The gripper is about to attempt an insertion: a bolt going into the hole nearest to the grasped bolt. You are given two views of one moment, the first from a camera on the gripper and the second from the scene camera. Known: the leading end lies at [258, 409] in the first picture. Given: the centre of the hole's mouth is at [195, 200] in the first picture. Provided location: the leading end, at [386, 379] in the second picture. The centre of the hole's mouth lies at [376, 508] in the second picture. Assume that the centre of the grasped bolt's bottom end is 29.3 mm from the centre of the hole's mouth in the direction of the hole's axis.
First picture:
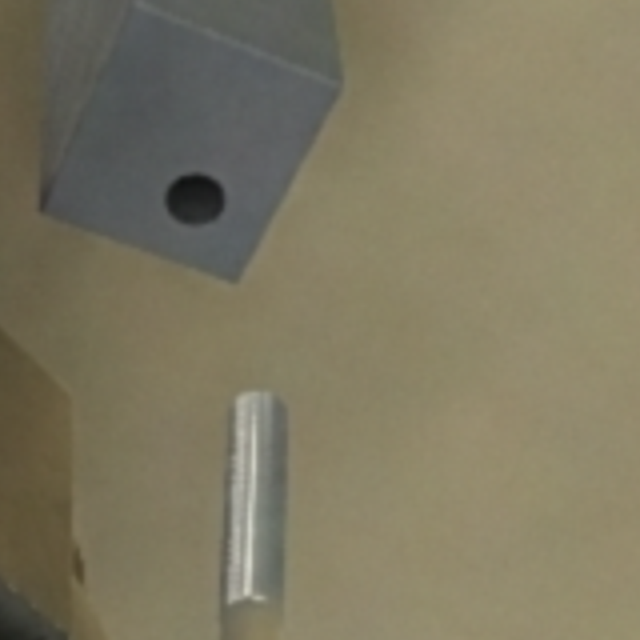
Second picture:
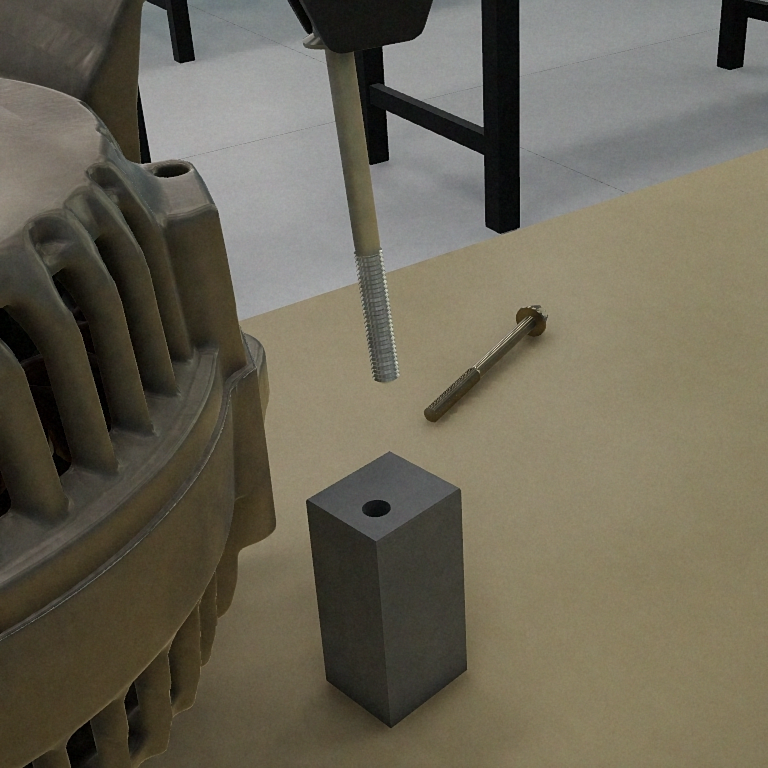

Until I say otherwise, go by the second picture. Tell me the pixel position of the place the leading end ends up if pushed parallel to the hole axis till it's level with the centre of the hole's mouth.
[395, 514]
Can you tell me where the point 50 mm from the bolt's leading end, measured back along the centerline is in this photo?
[345, 96]
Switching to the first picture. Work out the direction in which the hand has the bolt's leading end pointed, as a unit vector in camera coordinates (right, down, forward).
[0.00, -0.72, 0.69]
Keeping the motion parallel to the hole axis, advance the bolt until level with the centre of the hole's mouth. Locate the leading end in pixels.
[242, 206]
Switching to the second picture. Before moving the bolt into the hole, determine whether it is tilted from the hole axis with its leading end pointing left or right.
Right
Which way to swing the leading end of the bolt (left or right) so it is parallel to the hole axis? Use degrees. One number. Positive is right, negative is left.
-4
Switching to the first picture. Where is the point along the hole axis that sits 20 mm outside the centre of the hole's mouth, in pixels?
[202, 334]
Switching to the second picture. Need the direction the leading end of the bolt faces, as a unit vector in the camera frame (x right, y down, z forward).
[0.13, 0.87, 0.48]
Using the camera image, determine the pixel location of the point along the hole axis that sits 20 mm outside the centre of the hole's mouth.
[369, 418]
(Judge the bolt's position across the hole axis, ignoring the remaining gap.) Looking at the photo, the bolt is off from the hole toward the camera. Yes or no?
Yes
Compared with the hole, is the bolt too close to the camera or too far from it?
Too close
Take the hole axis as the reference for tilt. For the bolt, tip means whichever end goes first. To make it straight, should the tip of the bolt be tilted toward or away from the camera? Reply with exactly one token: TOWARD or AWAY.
AWAY
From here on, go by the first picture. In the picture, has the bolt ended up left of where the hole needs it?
No
